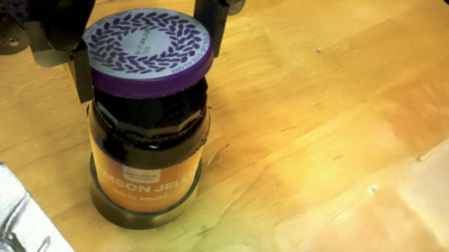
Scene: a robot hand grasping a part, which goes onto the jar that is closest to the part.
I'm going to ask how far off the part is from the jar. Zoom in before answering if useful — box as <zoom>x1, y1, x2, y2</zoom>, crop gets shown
<zoom>20, 0, 230, 210</zoom>
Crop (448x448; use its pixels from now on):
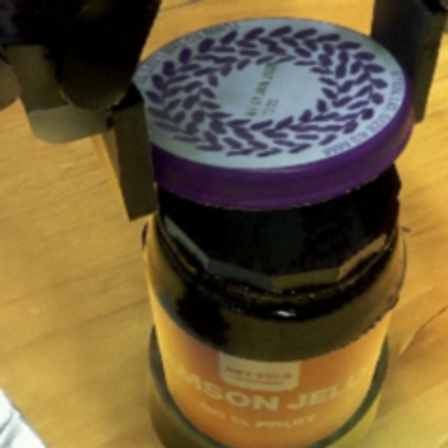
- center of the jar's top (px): [282, 173]
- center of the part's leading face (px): [272, 119]
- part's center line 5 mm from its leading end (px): [270, 101]
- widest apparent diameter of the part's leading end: 289 px
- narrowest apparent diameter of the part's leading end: 163 px
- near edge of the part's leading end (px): [261, 211]
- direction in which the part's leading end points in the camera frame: [-0.03, 0.71, 0.70]
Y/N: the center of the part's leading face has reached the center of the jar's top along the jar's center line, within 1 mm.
no
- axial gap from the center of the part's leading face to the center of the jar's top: 16 mm
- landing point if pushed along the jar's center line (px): [271, 160]
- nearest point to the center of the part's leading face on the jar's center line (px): [284, 132]
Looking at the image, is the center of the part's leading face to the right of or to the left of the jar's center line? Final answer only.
left
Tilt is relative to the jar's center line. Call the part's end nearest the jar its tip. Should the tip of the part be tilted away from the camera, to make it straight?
Yes
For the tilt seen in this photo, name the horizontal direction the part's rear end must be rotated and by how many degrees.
Right, 7.8°
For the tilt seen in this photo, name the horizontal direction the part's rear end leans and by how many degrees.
Left, 7.8°
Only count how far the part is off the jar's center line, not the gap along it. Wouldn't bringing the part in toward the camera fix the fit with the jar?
Yes
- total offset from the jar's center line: 5 mm
